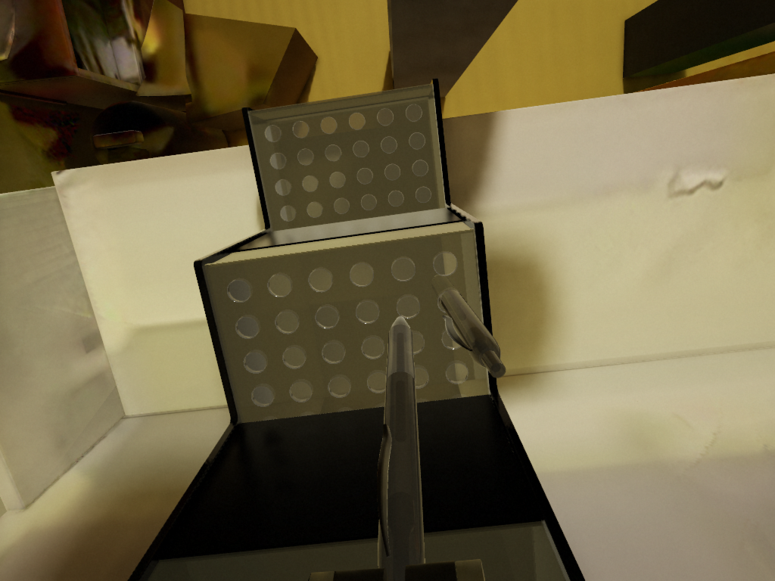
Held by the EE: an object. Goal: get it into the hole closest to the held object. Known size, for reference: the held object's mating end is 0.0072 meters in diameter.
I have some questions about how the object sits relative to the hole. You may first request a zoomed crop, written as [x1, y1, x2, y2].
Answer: [350, 260, 450, 360]
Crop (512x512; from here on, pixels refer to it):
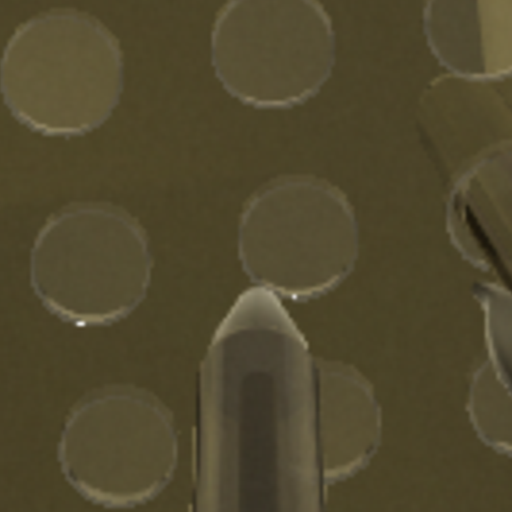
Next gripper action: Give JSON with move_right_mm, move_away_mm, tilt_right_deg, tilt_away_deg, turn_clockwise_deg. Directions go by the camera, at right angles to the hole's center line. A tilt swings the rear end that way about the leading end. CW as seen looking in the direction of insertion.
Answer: {"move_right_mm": 4.0, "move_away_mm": -0.5, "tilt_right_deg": 1, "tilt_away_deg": -6, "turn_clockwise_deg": 0}
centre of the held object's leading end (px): [258, 302]
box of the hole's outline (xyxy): [242, 187, 354, 295]
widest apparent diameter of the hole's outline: 112 px
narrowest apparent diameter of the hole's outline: 107 px
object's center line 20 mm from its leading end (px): [258, 403]
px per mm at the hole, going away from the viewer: 9.9
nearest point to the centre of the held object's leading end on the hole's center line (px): [302, 294]
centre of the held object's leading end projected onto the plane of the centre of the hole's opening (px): [257, 248]
